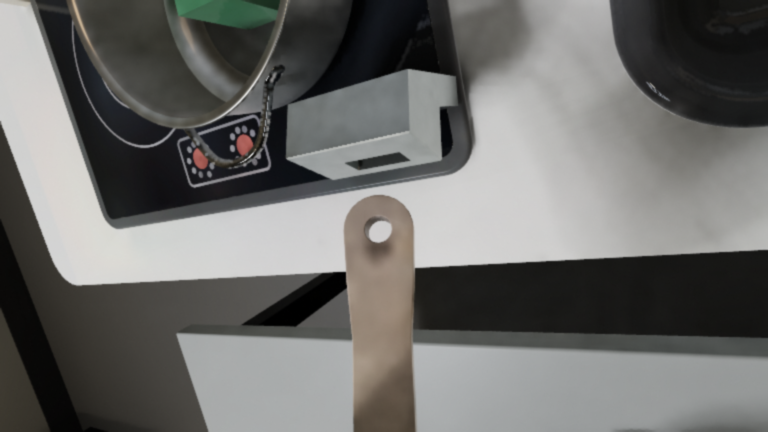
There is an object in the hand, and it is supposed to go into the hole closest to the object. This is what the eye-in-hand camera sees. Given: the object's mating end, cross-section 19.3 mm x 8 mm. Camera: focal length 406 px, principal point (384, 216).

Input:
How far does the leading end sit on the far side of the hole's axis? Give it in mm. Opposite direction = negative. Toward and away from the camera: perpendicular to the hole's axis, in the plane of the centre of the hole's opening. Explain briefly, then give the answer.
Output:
Leading end at (379, 198), hole at (377, 161)
Gap along the axis ≈ 17.3 mm
Pushed straight in, it lands at (378, 141)
Its miss has a component of 20.7 px to the near side
Scale that way ≈ 1.14 px/mm
Offset = 20.7 / 1.14 = 18.2 mm
Final answer: -18.2
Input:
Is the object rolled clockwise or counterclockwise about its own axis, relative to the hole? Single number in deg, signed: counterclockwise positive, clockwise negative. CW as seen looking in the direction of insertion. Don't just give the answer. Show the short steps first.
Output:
Across its leading end, its midline runs from (361, 199) to (397, 196)
Matched to the hole, that would run from (363, 200) to (395, 195)
So it's rolled about 21° clockwise
Final answer: -21
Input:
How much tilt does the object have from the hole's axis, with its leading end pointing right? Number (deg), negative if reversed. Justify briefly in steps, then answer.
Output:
Leading end at (379, 198)
50 mm back along its center line: (384, 384)
If it were straight, that would be at (381, 385)
The difference has a component of 2.6 px right
At about 3.85 px/mm, that's 2.6 / 3.85 = 0.7 mm
Its back end leans asin(0.7 / 50) = 1° that way, so its leading end points left
Final answer: -1
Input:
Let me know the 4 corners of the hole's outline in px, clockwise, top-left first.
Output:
(344, 162), (399, 152), (411, 160), (358, 170)
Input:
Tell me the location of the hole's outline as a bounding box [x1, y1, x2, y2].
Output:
[344, 152, 411, 170]
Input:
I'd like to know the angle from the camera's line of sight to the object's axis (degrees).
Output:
76
